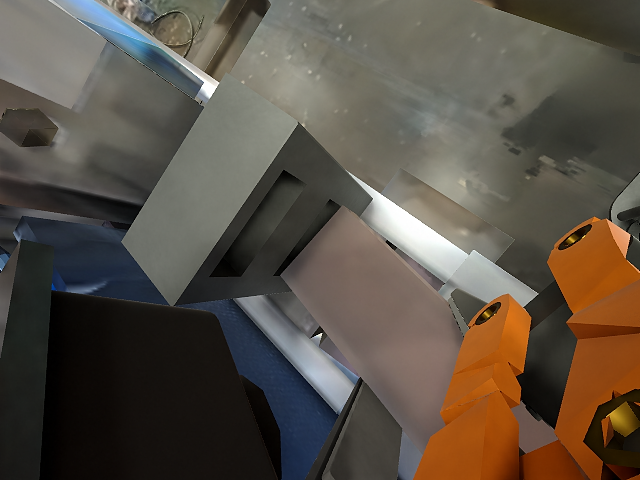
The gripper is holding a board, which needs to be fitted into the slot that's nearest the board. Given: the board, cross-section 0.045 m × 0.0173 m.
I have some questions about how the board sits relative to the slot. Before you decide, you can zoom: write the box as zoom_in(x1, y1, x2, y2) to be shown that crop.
zoom_in(200, 140, 500, 440)
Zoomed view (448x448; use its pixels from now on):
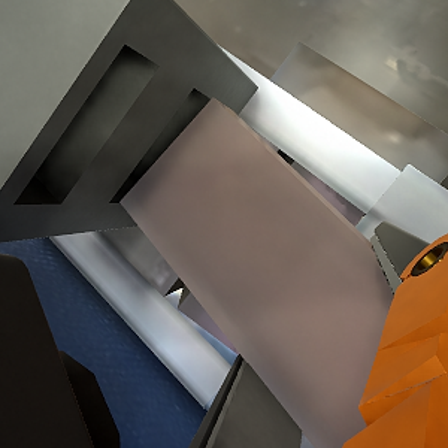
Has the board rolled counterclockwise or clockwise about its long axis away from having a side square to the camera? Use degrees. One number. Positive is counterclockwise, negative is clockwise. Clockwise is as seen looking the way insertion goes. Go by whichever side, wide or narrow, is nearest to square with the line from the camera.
14
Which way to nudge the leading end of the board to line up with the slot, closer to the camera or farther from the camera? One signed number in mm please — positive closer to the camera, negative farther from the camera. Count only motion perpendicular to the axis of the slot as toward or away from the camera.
0.1
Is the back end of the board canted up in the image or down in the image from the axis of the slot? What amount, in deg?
down, 6°
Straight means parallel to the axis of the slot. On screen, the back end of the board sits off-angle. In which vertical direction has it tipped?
Down
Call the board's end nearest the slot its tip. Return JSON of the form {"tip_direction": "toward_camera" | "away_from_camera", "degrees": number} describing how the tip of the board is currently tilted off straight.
{"tip_direction": "away_from_camera", "degrees": 2}
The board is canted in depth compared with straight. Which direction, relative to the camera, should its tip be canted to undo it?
Toward the camera
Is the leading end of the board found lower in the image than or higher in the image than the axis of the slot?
higher
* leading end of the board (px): (176, 154)
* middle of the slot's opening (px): (162, 149)
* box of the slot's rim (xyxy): [108, 88, 212, 203]
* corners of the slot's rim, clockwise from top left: (193, 88), (212, 99), (135, 202), (108, 203)
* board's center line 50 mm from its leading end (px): (285, 273)
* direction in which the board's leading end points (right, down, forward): [-0.62, -0.67, 0.40]
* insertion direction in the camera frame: [-0.71, -0.61, 0.36]
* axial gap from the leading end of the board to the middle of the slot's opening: 5.0 mm
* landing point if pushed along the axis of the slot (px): (166, 145)
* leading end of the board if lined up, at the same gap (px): (172, 159)
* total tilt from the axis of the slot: 7°
